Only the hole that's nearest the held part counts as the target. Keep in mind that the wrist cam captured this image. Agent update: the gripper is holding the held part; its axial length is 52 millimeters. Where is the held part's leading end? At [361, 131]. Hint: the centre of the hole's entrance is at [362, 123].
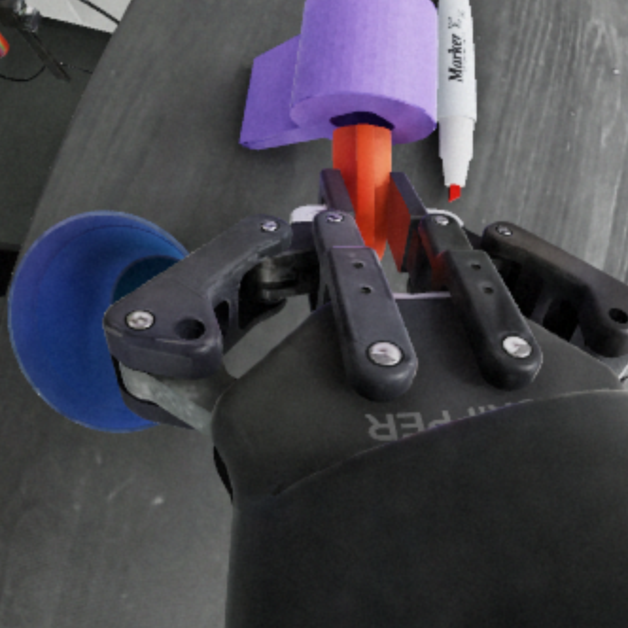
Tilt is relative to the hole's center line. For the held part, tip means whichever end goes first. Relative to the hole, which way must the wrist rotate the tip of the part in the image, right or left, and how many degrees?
Right, 6 degrees

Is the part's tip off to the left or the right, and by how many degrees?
The left, 6°

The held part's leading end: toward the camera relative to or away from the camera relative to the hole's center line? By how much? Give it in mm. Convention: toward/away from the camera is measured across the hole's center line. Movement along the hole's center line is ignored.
Away, 5 mm

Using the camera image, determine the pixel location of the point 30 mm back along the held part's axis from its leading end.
[362, 207]

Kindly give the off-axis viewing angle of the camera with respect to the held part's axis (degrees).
72 degrees

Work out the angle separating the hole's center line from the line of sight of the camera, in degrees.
70 degrees

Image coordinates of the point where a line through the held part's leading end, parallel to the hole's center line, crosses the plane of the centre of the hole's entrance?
[362, 127]
